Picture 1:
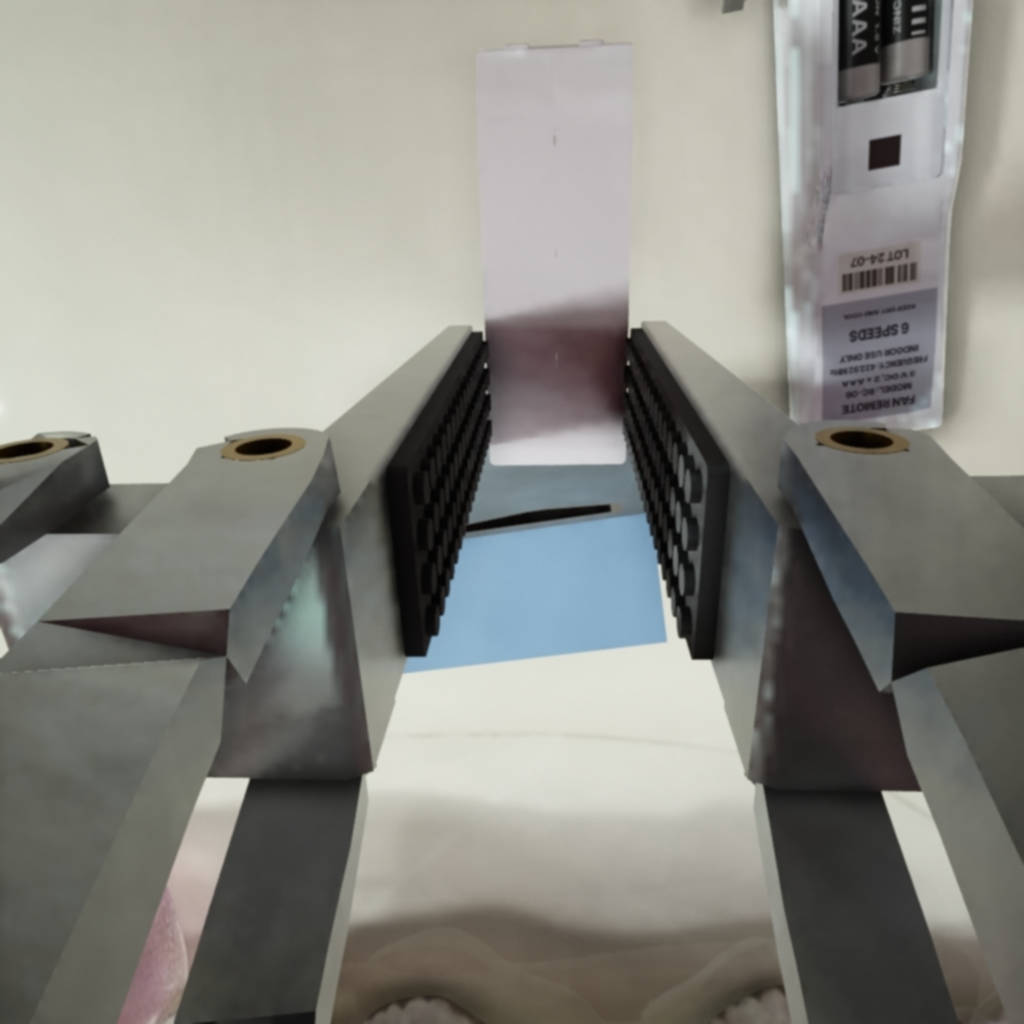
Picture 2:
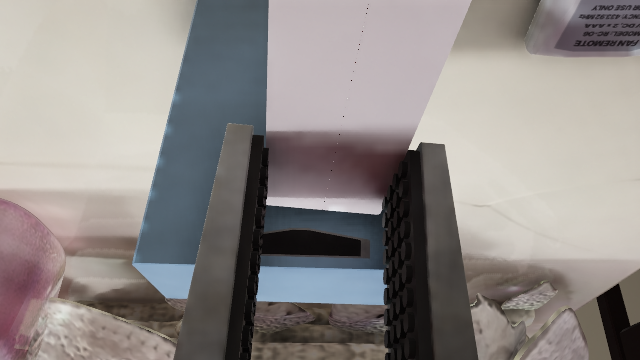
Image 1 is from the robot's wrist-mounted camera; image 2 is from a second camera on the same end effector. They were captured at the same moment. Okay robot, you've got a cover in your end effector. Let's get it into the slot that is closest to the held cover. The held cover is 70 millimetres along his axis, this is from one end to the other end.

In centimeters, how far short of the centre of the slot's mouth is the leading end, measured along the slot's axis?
0.8 cm
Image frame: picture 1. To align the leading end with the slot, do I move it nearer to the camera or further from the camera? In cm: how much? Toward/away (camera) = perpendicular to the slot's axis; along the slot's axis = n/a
nearer, 0.5 cm
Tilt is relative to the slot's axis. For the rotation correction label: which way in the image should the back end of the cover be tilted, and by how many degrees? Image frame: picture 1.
Left, 9°
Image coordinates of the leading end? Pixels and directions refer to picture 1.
(557, 463)
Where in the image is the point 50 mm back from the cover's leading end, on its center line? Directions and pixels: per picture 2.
(361, 19)
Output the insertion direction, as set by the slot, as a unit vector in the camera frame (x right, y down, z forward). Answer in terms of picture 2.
[0.05, 0.50, 0.86]
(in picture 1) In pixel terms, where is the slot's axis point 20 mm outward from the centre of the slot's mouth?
(517, 412)
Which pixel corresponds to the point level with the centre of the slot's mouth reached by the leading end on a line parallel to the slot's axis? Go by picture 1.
(563, 502)
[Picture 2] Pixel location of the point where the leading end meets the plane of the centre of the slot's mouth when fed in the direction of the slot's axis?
(323, 221)
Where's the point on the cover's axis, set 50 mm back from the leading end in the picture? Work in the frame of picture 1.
(555, 175)
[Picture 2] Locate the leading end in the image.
(322, 206)
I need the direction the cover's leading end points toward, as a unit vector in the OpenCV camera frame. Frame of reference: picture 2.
[-0.10, 0.56, 0.82]
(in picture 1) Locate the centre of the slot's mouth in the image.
(535, 516)
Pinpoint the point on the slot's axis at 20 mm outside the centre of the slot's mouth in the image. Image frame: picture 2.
(291, 201)
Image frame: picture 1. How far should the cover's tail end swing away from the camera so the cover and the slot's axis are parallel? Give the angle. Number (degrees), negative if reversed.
-4
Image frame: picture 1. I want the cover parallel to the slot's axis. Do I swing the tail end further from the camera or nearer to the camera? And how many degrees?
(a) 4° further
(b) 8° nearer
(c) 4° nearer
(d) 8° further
c
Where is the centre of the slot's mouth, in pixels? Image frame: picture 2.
(299, 242)
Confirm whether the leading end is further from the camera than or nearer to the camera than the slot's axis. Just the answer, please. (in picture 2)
further
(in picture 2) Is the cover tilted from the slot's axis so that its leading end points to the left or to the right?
left
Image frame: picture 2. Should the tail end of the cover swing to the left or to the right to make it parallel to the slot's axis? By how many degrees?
left, 9°
